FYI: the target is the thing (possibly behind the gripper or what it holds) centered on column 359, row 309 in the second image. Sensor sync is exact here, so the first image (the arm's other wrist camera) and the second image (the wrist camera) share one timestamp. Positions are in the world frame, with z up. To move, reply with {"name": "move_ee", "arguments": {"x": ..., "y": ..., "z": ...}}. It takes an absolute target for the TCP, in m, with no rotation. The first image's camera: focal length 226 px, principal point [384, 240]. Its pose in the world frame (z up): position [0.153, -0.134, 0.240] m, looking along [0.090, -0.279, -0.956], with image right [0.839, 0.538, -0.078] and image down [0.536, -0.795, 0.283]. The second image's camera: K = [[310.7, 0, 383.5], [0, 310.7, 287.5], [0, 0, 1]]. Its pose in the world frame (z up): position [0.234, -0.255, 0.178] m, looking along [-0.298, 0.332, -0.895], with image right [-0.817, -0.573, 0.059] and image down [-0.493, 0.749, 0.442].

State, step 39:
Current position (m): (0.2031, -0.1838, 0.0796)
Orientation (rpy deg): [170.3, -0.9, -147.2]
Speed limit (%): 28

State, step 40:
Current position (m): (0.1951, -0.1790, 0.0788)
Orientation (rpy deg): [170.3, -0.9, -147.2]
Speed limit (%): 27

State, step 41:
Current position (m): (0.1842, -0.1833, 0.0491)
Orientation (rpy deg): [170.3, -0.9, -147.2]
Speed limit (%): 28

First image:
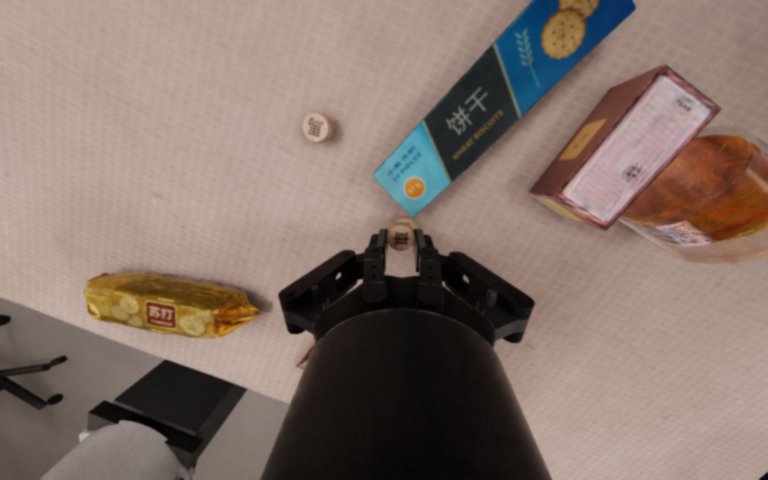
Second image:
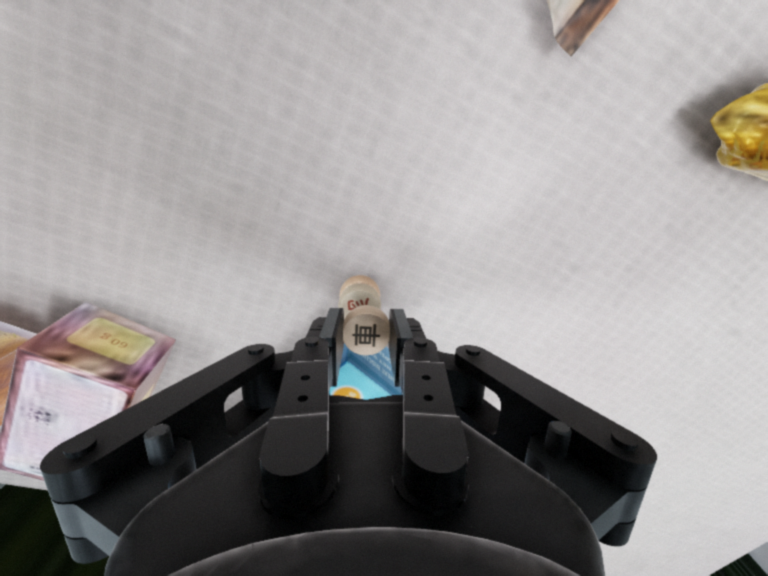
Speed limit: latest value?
28%
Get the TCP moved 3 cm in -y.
{"name": "move_ee", "arguments": {"x": 0.1842, "y": -0.2133, "z": 0.0491}}
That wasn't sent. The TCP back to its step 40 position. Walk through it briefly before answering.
Now at (0.1842, -0.1833, 0.0491)
Move by (0.0109, 0.0043, 0.0297)
x: 0.1842 + 0.0109 = 0.1951
y: -0.1833 + 0.0043 = -0.1790
z: 0.0491 + 0.0297 = 0.0788
Answer: {"name": "move_ee", "arguments": {"x": 0.1951, "y": -0.1790, "z": 0.0788}}
